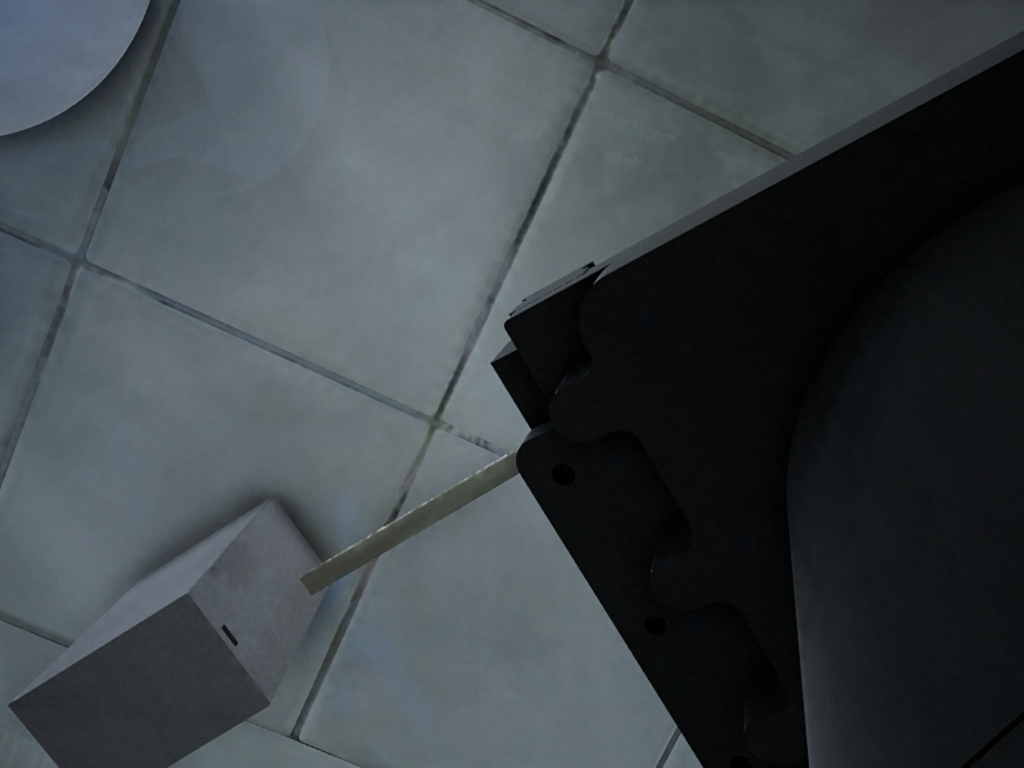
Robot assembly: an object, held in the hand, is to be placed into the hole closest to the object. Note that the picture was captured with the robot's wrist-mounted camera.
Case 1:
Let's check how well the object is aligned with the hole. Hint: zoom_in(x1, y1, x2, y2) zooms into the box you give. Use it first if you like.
zoom_in(190, 460, 450, 720)
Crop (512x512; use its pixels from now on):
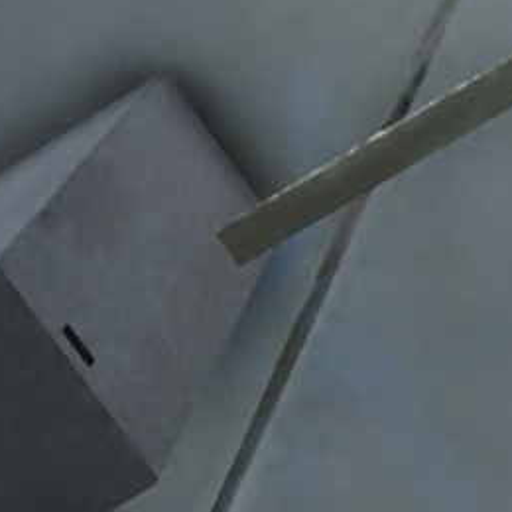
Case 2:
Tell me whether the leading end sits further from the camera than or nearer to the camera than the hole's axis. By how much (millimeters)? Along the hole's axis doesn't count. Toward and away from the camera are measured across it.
Nearer, 1.9 mm
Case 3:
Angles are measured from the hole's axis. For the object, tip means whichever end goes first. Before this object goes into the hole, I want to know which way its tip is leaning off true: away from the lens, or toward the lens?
Toward the lens
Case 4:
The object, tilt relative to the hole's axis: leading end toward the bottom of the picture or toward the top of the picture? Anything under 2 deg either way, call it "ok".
ok
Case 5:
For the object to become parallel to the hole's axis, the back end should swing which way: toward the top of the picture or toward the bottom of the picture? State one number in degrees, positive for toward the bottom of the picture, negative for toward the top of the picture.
-1.1
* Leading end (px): [228, 247]
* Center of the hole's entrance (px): [78, 345]
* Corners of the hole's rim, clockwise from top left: [67, 322], [95, 360], [90, 368], [61, 330]
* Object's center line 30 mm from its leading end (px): [457, 112]
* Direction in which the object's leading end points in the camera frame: [-0.86, 0.51, 0.05]
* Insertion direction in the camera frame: [-0.84, 0.53, 0.08]
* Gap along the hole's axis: 21.9 mm
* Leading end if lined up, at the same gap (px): [237, 247]
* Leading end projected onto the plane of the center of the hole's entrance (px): [68, 346]
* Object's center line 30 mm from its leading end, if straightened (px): [453, 109]
